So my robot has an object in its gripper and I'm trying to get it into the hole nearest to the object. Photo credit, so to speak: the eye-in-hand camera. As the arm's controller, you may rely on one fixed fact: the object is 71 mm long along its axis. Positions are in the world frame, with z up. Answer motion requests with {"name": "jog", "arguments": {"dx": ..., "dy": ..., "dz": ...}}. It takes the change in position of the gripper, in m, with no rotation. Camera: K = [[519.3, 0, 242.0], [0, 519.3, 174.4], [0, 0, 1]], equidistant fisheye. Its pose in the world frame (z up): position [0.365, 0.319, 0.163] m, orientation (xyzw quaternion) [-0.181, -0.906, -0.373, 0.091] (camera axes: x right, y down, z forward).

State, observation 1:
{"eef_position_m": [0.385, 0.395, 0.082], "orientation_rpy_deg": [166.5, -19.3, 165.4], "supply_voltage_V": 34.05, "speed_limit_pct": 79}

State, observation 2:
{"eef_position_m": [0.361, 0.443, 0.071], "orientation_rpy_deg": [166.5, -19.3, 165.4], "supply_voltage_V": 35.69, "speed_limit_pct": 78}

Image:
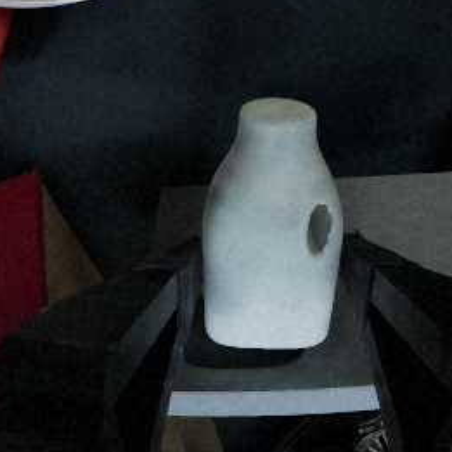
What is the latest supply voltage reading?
35.69 V
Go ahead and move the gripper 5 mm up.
{"name": "jog", "arguments": {"dx": 0.000, "dy": 0.000, "dz": 0.005}}
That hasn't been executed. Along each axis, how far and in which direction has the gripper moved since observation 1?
[-0.024, 0.048, -0.011]
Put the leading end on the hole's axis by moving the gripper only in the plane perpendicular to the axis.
{"name": "jog", "arguments": {"dx": 0.008, "dy": -0.001, "dz": -0.004}}
